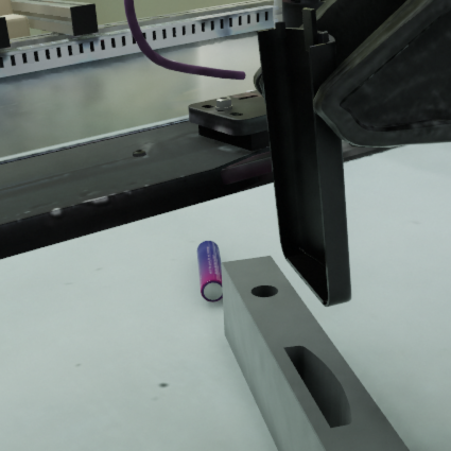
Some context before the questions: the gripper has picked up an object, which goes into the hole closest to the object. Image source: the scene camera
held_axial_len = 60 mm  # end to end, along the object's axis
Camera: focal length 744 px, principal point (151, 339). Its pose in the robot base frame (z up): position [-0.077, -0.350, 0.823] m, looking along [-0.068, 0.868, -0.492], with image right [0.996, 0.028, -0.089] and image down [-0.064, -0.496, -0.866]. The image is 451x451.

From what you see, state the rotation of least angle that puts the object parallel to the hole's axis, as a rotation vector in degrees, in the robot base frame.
[2, 5, 0]

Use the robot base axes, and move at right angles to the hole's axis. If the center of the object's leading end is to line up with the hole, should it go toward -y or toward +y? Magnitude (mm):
-y, 0.3 mm

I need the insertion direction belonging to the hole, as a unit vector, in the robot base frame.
[0.00, 0.00, -1.00]
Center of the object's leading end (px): (320, 278)
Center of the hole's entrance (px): (321, 381)
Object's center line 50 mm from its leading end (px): (302, 63)
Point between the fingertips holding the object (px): (326, 134)
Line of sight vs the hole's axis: 57 degrees
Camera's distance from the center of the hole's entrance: 20.0 cm
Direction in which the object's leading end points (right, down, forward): [0.18, 0.87, 0.46]
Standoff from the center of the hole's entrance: 29.9 mm
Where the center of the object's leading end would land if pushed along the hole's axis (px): (317, 381)
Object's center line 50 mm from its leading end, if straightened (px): (325, 61)
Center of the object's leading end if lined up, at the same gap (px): (324, 278)
